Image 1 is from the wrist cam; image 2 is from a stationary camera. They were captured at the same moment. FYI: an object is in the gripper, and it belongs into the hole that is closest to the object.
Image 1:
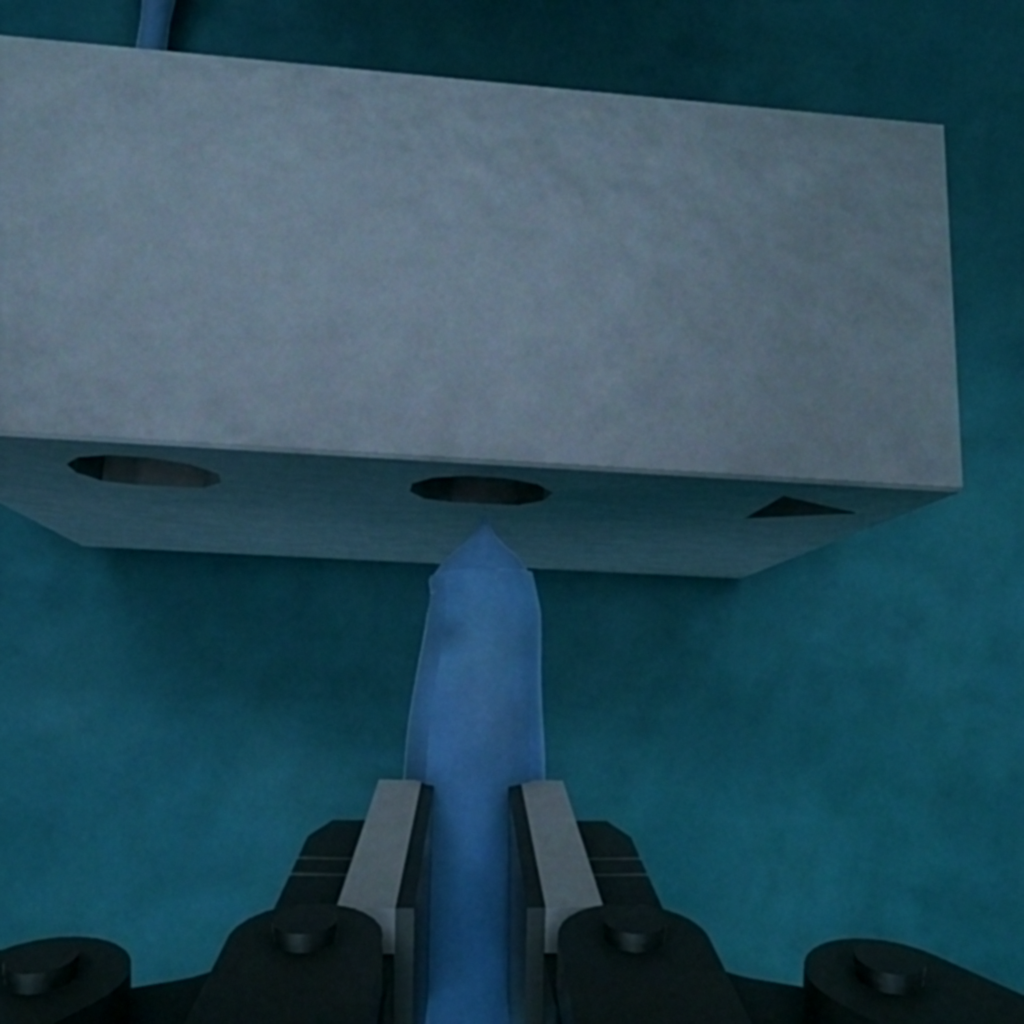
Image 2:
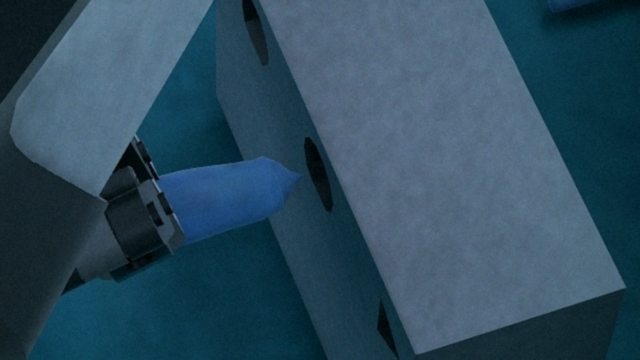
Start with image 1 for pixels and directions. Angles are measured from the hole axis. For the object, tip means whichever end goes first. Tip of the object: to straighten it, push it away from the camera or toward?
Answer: Toward
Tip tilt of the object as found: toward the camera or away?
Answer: As found, the tip is tilted 2.9° away from the camera.
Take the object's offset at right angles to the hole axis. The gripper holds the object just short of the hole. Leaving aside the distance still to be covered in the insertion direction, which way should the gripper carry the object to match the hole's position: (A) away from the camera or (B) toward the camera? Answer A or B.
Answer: A
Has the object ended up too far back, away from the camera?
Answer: No
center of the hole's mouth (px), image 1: (480, 492)
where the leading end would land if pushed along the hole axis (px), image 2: (319, 170)
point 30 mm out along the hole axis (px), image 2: (197, 211)
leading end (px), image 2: (305, 174)
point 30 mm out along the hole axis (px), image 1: (471, 720)
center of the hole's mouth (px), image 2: (318, 175)
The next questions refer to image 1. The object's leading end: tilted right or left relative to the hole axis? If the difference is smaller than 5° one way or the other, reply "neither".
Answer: neither
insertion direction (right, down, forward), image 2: [0.94, -0.28, 0.21]
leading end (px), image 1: (484, 513)
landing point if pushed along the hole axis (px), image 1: (486, 487)
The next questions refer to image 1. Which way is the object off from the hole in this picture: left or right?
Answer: right
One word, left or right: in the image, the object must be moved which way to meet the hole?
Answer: left
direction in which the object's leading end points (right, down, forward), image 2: [0.93, -0.25, 0.25]
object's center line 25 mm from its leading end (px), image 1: (476, 707)
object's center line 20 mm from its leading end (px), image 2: (224, 196)
